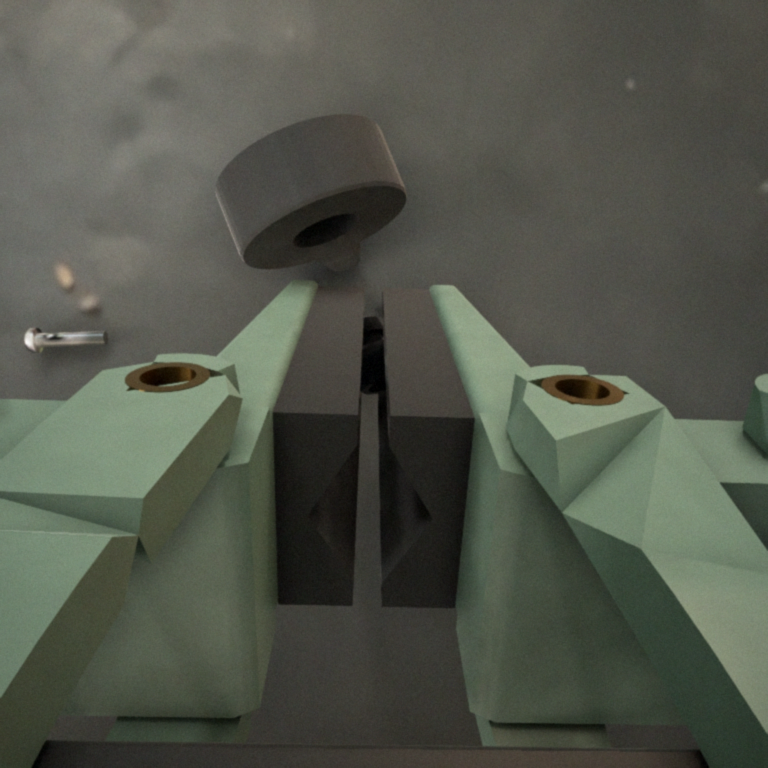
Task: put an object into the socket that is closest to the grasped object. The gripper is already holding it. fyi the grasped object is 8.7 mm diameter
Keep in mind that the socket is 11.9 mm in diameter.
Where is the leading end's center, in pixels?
[363, 321]
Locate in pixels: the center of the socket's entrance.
[326, 231]
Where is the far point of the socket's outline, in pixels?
[330, 241]
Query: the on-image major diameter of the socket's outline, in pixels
72 px
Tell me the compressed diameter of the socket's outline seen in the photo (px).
23 px
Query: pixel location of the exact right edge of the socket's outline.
[359, 217]
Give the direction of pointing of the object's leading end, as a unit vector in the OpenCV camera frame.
[-0.31, -0.91, 0.28]
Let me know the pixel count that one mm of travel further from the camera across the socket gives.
1.9
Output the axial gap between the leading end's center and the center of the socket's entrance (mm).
16.7 mm
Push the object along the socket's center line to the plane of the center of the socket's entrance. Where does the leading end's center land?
[325, 228]
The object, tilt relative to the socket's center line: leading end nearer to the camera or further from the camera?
Further
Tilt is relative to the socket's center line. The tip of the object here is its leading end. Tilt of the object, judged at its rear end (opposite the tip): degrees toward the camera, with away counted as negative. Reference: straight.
13°
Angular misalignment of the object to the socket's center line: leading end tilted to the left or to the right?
Right
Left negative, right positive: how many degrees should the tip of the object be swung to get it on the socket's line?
-3°
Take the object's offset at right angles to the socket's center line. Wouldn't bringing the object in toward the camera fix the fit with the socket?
No
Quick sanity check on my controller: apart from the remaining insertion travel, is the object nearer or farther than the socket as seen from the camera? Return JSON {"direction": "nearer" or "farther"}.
{"direction": "nearer"}
